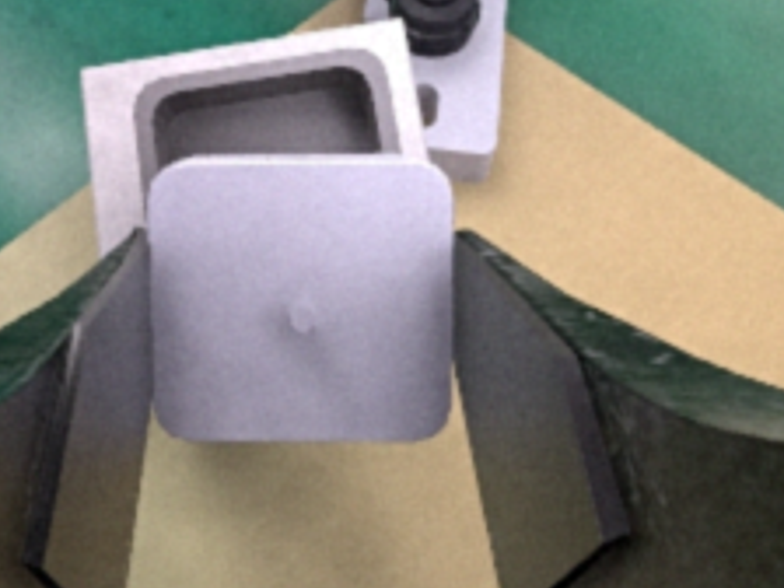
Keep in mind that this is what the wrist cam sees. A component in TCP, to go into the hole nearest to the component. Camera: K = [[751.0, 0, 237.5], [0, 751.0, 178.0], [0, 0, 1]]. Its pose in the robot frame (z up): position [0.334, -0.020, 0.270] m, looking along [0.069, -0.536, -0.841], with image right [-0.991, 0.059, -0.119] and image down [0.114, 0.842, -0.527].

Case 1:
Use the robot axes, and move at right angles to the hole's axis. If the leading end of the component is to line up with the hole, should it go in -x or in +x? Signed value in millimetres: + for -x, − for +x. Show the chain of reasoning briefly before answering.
Move right ≈ -6.0 mm, along [-0.99, 0.09, -0.04]
Move down in the image ≈ -25.3 mm, along [0.10, 0.92, -0.37]
x: -6.0 × -0.99 + -25.3 × 0.1 = 3.4 mm
Final answer: -3.4

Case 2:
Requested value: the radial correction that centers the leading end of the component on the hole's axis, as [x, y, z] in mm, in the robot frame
[3.5, -23.9, 9.7]

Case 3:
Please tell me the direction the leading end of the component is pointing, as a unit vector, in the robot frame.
[0.02, -0.60, -0.80]

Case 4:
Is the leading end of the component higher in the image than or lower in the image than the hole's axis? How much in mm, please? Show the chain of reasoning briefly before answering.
Leading end at [296, 279], hole at [271, 180]
Gap along the axis ≈ 25.2 mm
Pushed straight in, it lands at [297, 283]
Its miss has a component of 103.0 px down in the image
Scale that way ≈ 4.07 px/mm
Offset = 103.0 / 4.07 = 25.3 mm
Final answer: 25.3 mm lower

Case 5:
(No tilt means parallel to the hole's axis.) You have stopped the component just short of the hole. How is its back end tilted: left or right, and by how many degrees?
Right, 2°

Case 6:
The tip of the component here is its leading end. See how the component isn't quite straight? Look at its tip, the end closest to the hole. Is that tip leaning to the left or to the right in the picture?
Left

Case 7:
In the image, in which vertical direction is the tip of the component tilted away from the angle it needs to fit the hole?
Up

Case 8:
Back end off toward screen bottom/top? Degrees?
Toward screen bottom, 15°

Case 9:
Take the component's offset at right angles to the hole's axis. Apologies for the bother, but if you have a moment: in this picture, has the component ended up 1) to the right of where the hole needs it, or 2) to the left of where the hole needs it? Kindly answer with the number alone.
1

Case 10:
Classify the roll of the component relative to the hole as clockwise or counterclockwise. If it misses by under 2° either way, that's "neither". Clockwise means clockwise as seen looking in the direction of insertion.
clockwise

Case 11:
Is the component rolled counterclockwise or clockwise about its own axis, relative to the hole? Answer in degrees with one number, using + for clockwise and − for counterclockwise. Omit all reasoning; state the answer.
8

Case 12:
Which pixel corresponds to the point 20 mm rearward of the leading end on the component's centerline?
[299, 302]

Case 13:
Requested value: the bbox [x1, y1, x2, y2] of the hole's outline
[148, 61, 403, 303]

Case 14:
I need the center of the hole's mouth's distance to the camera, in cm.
18.7 cm

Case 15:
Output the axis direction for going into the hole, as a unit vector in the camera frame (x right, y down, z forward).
[0.09, 0.17, 0.98]

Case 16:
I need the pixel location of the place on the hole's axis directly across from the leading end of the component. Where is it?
[266, 160]

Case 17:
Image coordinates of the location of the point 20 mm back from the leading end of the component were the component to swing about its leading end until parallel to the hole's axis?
[294, 274]
